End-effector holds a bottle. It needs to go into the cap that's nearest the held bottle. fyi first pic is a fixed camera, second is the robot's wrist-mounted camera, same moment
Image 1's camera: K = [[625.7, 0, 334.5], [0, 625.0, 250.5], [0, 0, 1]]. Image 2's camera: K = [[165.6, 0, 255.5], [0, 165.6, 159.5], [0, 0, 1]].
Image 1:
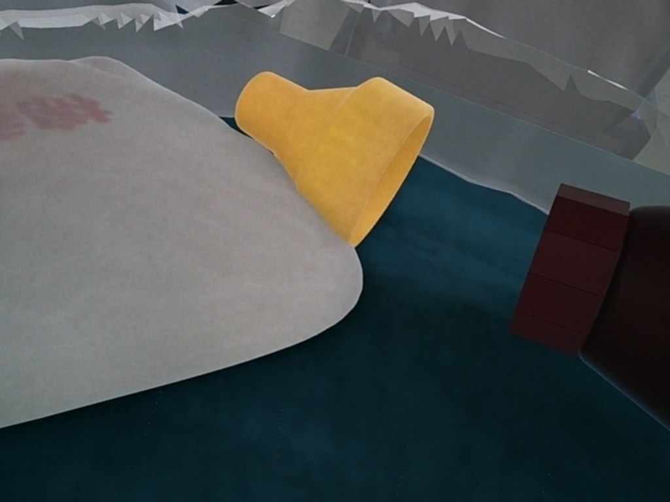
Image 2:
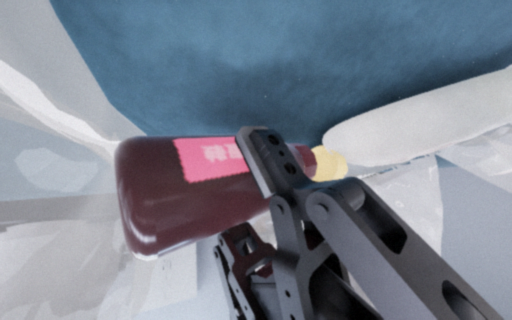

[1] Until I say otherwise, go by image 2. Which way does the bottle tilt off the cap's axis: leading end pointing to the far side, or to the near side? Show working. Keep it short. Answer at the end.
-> Leading end at [298, 163]
50 mm back along its center line: [255, 172]
If it were straight, that would be at [251, 155]
The difference has a component of 4.3 px to the near side
At about 0.74 px/mm, that's 4.3 / 0.74 = 5.8 mm
Its back end leans asin(5.8 / 50) = 7° that way, so its leading end points to the far side
Answer: far side
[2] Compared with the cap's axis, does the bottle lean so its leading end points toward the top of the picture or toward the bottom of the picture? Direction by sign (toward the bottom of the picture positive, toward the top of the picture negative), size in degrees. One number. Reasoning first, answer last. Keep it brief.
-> Leading end at [298, 163]
50 mm back along its center line: [255, 172]
If it were straight, that would be at [251, 155]
The difference has a component of 15.9 px toward the bottom of the picture
At about 1.37 px/mm, that's 15.9 / 1.37 = 11.6 mm
Its back end leans asin(11.6 / 50) = 13° that way, so its leading end points toward the top of the picture
Answer: -13
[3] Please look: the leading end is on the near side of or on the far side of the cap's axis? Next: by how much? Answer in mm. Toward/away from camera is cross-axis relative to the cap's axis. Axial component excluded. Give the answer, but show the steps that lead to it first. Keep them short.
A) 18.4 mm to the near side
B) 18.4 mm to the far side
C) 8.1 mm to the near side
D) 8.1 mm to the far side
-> Image 2: leading end at [298, 163], cap at [318, 165]
Image 1: leading end at [533, 259], cap at [391, 182]
Let g be the gap along the axis, d the offset away from image 2's camera, and s the offset downward in image 2
s ≈ 2.1 mm
In image 2 it looks 16.9 mm out along the axis: 0.59 g + 0.81 d - 0.01 s = 16.9
In image 1 it looks 38.2 mm out along the axis: 0.99 g + 0.14 d - 0.01 s = 38.2
Solving: g = 39.7 mm, d = -8.1 mm
Answer: C
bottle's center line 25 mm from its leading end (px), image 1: [645, 295]
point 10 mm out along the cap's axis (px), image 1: [424, 202]
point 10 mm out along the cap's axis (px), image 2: [312, 163]
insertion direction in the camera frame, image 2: [0.83, 0.13, 0.54]
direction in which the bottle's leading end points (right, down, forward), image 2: [0.78, -0.12, 0.62]
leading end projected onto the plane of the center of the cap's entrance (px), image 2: [325, 168]
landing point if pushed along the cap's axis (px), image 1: [390, 173]
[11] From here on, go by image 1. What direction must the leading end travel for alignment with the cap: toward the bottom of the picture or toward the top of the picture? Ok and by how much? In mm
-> down, 1.8 mm
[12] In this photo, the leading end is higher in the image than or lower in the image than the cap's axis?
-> higher
